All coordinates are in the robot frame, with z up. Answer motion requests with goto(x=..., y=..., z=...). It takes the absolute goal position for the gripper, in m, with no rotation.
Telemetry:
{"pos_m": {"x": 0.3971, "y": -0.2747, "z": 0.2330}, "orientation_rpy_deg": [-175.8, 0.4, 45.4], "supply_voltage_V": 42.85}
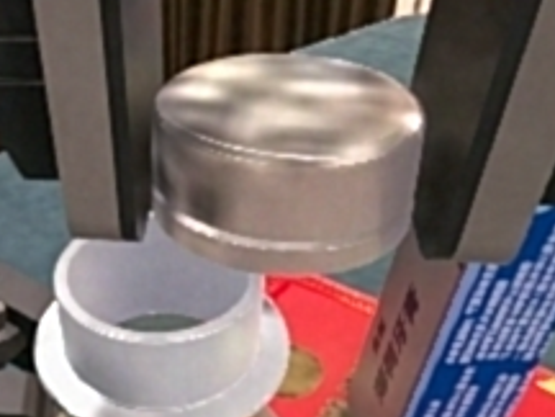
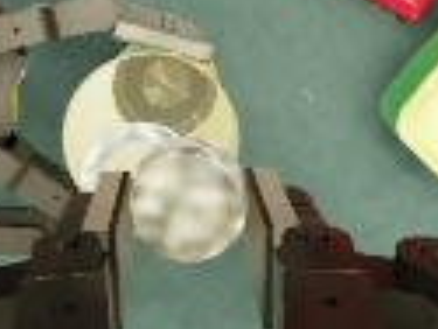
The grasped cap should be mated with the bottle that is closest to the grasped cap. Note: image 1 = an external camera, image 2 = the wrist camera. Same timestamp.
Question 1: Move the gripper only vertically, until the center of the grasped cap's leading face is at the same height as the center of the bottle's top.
goto(x=0.3971, y=-0.2747, z=0.2243)

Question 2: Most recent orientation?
[-175.8, 0.4, 45.4]
